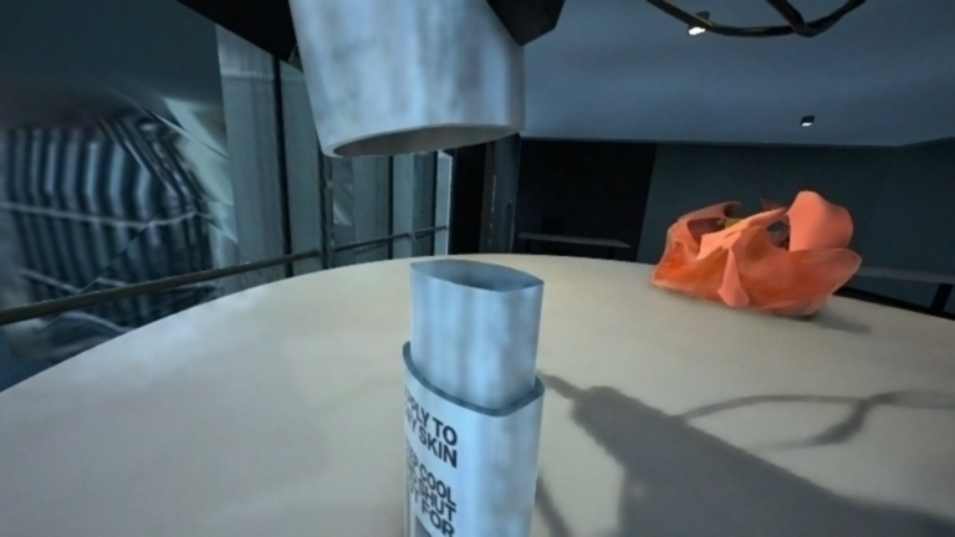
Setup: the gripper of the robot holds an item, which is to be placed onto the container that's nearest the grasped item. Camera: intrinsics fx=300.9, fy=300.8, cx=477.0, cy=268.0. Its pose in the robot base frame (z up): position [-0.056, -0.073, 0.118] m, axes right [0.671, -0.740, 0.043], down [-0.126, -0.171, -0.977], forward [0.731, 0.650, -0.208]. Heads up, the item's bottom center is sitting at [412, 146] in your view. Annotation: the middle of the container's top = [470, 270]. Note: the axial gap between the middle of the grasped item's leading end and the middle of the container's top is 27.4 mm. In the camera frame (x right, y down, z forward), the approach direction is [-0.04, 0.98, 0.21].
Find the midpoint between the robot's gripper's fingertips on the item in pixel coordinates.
[383, 61]

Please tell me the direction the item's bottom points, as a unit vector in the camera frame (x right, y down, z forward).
[0.09, 0.95, 0.29]

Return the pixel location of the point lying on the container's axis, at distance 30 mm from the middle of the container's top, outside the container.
[474, 150]

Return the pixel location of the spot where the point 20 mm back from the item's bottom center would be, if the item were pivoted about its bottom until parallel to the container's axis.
[412, 27]

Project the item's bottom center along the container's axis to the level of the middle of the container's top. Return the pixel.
[413, 284]

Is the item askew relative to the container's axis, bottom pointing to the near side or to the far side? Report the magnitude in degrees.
Far side, 4°

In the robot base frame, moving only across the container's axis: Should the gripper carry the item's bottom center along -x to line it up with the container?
No

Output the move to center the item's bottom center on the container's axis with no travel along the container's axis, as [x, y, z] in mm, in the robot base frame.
[20.1, 2.5, 0.0]

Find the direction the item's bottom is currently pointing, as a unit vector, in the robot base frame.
[0.15, -0.04, -0.99]

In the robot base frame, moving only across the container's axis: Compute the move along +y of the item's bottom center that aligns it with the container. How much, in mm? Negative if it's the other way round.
2.5

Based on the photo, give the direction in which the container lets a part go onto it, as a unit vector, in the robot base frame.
[0.00, 0.00, -1.00]

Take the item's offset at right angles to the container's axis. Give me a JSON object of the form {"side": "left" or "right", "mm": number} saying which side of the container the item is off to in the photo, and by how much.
{"side": "left", "mm": 13.2}

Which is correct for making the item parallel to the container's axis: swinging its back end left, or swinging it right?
Right

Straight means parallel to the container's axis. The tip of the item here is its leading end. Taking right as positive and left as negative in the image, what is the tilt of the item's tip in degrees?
8°

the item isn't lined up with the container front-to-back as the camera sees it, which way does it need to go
back, away from the camera
